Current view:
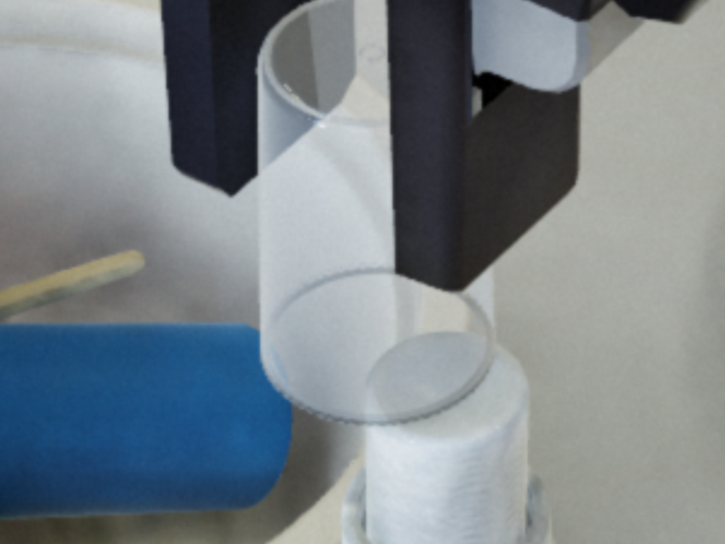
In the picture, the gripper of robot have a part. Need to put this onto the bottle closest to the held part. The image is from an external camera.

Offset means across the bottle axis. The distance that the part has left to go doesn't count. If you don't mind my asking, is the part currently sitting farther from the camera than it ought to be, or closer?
farther

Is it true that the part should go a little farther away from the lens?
No

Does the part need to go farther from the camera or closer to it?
Closer to the camera, by 5 mm.

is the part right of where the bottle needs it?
no
